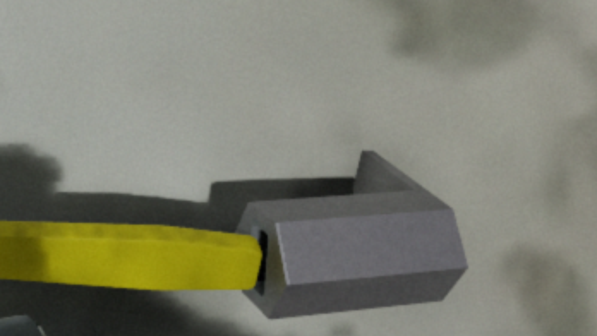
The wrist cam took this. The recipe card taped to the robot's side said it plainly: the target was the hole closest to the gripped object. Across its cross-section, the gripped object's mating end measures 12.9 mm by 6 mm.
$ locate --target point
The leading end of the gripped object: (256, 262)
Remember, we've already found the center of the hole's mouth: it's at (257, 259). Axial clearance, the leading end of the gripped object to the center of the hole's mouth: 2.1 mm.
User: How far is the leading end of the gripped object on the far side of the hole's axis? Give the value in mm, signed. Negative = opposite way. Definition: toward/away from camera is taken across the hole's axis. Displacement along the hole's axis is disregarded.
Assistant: -3.4
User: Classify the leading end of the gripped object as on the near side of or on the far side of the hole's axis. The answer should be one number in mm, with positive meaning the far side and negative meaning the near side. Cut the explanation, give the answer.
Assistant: -3.4
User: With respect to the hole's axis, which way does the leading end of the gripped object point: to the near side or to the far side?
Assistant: near side
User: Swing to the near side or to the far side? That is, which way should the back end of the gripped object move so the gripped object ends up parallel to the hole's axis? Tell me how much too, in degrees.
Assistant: 7.9° to the near side
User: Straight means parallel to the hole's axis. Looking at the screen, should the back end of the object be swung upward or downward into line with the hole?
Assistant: downward
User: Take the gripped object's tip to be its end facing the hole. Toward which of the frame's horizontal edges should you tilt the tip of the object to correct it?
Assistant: Toward the top edge
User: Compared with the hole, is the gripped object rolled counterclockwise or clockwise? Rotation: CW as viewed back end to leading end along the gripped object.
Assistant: clockwise
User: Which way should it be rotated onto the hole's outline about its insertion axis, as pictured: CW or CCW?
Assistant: CCW
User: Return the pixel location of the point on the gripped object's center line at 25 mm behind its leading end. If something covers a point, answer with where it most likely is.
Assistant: (138, 256)
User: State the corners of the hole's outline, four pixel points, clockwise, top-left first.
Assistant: (251, 221), (268, 234), (263, 298), (247, 282)
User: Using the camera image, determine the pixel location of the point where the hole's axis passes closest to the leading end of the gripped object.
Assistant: (248, 260)
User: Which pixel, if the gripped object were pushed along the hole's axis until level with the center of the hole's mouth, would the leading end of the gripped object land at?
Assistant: (265, 262)
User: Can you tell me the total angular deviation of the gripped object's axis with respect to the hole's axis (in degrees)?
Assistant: 11.1
